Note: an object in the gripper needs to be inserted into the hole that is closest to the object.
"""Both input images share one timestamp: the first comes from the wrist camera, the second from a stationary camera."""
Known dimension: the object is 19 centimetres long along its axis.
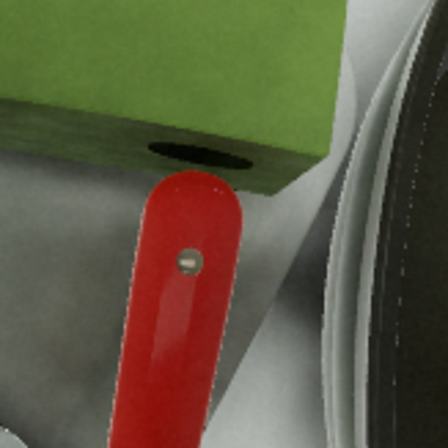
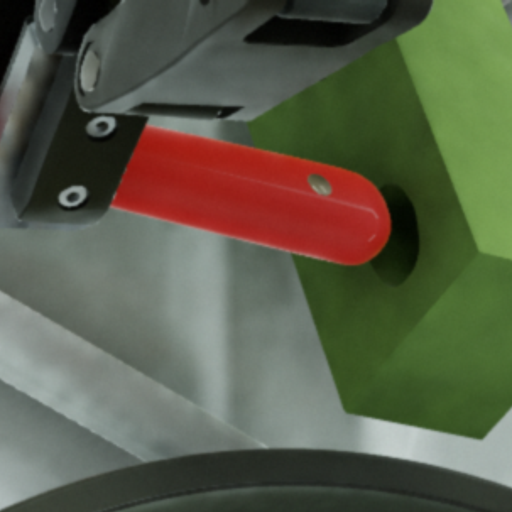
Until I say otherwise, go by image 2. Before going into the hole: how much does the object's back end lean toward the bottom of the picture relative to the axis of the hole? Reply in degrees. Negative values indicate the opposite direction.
0
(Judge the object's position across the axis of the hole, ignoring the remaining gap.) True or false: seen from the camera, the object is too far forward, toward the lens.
True
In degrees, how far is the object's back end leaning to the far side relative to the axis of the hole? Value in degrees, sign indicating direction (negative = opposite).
0
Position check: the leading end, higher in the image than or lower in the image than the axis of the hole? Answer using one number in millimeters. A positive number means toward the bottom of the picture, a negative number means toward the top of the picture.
-1.1
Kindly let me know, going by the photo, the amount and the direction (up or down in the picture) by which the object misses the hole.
Up, 1.1 mm
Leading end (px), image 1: (201, 172)
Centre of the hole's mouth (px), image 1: (200, 156)
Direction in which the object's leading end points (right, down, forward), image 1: [0.17, -0.98, 0.02]
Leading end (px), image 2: (382, 225)
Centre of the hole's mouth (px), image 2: (391, 234)
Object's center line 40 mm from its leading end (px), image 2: (181, 177)
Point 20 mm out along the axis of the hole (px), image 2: (293, 211)
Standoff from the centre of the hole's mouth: 3.3 mm
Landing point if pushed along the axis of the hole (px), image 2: (398, 229)
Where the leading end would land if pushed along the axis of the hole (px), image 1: (204, 154)
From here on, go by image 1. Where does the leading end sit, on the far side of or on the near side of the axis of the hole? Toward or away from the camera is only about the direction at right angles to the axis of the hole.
Near side
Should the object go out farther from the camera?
Yes
